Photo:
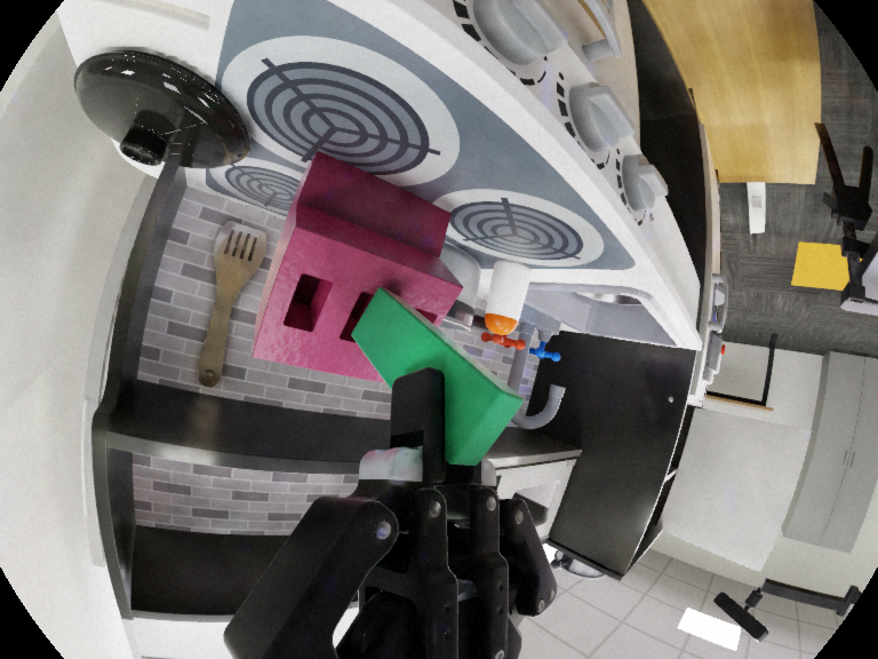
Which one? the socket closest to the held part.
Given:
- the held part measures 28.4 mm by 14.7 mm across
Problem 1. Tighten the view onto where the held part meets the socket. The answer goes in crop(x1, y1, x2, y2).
crop(200, 200, 570, 570)
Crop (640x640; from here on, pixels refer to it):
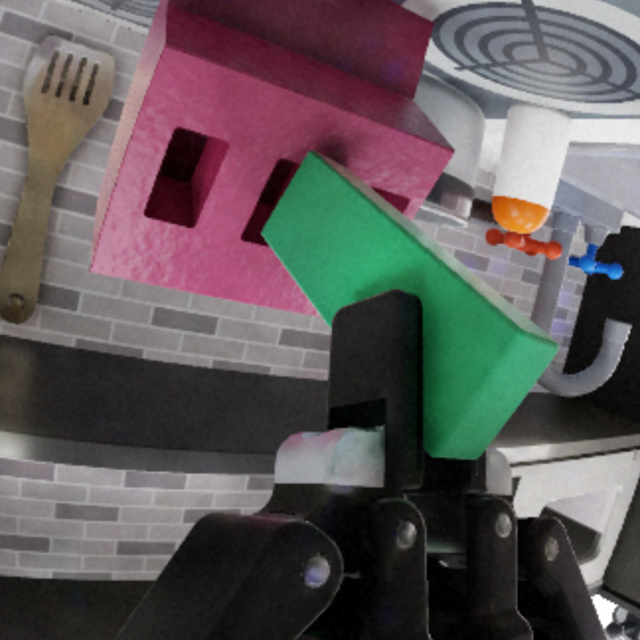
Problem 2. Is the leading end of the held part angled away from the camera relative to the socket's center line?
Yes
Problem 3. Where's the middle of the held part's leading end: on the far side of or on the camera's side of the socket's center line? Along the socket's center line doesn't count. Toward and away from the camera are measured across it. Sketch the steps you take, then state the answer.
Leading end at [303, 199], socket at [282, 206]
Gap along the axis ≈ 3.7 mm
Pushed straight in, it lands at [300, 192]
Its miss has a component of 7.2 px towards the camera
Scale that way ≈ 2.77 px/mm
Offset = 7.2 / 2.77 = 2.6 mm
So: Camera's side
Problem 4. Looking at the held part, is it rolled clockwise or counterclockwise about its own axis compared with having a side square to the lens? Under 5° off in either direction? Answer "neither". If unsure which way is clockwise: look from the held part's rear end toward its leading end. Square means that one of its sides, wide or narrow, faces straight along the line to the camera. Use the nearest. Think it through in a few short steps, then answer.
Across its leading end, its midline runs from [278, 241] to [329, 157]
Square to the camera, that would run from [267, 234] to [339, 166]
So it's rolled about 18° counterclockwise
So: Counterclockwise
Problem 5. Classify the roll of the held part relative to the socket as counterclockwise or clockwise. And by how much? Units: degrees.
Clockwise, 11°
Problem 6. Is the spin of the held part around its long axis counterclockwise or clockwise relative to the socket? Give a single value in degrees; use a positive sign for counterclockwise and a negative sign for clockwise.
-11
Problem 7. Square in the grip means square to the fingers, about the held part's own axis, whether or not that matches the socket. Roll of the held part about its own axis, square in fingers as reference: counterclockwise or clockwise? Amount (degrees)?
Clockwise, 1°
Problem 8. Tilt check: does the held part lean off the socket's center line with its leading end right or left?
Left
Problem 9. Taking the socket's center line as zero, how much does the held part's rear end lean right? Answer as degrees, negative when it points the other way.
12
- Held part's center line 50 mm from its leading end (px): [389, 290]
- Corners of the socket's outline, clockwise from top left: [278, 157], [328, 172], [286, 251], [239, 240]
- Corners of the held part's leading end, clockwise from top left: [309, 147], [347, 167], [298, 249], [258, 232]
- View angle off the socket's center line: 36°
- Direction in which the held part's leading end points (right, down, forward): [-0.52, -0.43, 0.73]
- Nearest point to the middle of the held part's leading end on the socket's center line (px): [285, 214]
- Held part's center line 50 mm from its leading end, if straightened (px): [351, 323]
